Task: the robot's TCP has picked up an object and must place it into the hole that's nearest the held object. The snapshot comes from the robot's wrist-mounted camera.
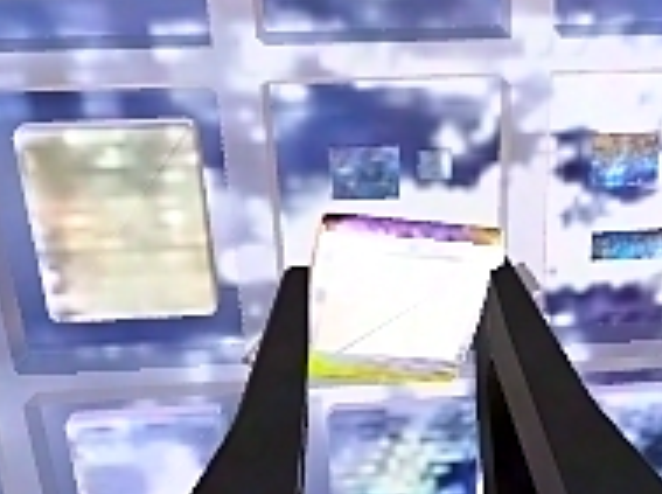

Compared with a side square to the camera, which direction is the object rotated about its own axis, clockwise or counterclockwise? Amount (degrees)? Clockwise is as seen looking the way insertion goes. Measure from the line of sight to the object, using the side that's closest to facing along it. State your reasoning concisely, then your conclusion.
Across its leading end, its midline runs from [305, 284] to [476, 297]
Square to the camera, that would run from [305, 298] to [479, 283]
So it's rolled about 14° clockwise
=> 14° clockwise
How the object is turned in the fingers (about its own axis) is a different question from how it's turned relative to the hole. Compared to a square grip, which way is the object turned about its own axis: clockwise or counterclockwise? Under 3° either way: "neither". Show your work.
Across its leading end, its midline runs from [305, 284] to [476, 297]
Square in the fingers, that would run from [304, 291] to [478, 290]
So it's rolled about 7° clockwise
=> clockwise
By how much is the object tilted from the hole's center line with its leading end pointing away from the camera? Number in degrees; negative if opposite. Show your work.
Leading end at [392, 290]
10 mm back along its center line: [397, 343]
If it were straight, that would be at [395, 323]
The difference has a component of 22.7 px farther from the camera
At about 6.08 px/mm, that's 22.7 / 6.08 = 3.7 mm
Its back end leans asin(3.7 / 10) = 22° that way, so its leading end points closer to the camera
=> -22
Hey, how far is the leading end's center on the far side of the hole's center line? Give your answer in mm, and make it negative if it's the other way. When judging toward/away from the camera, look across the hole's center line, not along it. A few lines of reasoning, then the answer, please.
Leading end at [392, 290], hole at [392, 226]
Gap along the axis ≈ 8.6 mm
Pushed straight in, it lands at [390, 266]
Its miss has a component of 39.1 px farther from the camera
Scale that way ≈ 5.78 px/mm
Offset = 39.1 / 5.78 = 6.8 mm
=> 6.8
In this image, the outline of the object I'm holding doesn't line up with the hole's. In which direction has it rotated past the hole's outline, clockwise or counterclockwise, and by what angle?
Clockwise, 11°.
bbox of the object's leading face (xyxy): [292, 206, 504, 360]
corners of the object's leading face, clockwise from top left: [320, 206], [504, 224], [452, 360], [292, 351]
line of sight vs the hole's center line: 24°
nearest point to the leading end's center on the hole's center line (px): [394, 249]
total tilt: 22°
